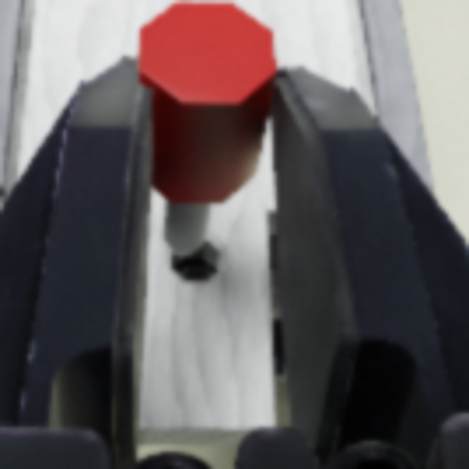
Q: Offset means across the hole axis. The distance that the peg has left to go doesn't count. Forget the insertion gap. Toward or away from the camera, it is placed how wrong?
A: Too much toward the camera
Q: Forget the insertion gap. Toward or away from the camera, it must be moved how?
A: Away from the camera
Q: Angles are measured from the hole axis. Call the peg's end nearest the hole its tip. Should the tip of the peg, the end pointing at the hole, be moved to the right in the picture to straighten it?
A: Yes
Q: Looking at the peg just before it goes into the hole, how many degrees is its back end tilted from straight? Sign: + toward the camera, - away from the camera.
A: -4°
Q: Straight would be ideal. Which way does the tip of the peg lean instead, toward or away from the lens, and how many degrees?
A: Toward the lens, 4°
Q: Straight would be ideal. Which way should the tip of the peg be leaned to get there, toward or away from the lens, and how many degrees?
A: Away from the lens, 4°
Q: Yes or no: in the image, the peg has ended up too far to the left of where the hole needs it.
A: Yes
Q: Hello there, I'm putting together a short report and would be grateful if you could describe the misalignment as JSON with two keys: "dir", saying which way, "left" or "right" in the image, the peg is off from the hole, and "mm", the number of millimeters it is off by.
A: {"dir": "left", "mm": 2}
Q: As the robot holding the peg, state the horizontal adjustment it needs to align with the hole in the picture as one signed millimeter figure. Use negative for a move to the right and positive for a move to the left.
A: -2 mm
